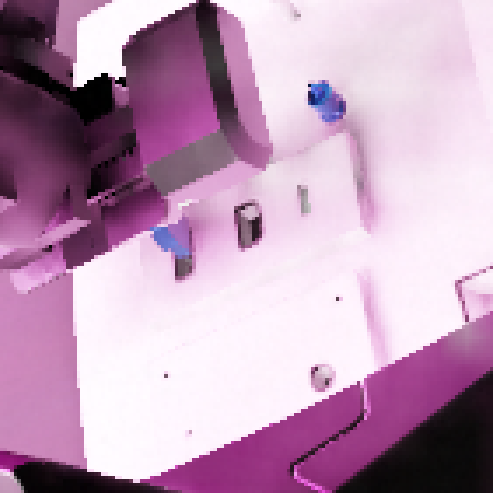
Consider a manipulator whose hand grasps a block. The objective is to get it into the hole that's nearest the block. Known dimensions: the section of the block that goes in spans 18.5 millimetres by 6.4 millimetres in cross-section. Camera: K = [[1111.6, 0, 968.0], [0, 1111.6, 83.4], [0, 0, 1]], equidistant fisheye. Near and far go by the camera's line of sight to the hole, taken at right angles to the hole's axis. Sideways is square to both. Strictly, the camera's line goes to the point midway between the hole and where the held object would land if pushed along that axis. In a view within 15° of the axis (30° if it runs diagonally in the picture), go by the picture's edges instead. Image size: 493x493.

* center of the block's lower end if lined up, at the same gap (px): (181, 254)
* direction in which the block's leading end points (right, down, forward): [0.04, 0.54, 0.84]
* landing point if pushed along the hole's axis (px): (186, 239)
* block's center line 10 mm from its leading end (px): (171, 228)
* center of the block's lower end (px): (184, 238)
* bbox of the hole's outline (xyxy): [175, 233, 191, 278]

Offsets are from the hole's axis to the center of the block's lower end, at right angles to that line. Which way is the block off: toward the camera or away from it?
Away from the camera, 3.8 mm.

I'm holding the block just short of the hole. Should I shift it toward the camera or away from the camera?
I should shift it toward the camera.
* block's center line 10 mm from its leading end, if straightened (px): (171, 228)

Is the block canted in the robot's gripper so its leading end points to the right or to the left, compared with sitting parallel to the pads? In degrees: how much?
Unclear from this view: probably between 13° left and 23° right. I'd look again from closer, or from another side.
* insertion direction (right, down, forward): [0.03, 0.52, 0.85]

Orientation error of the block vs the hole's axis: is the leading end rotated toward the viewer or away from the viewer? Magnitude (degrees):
Hard to tell from this view: probably between 8° toward and 20° away. A closer look or another angle would help.

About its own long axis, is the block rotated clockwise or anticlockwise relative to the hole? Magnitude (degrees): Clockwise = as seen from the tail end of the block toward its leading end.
Hard to tell from this view: probably between 7° clockwise and 21° anticlockwise. A closer look or another angle would help.

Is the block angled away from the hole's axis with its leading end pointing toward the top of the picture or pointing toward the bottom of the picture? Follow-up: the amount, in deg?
Can't tell exactly from this view: probably between 11° up and 16° down. A closer look or another angle would help.
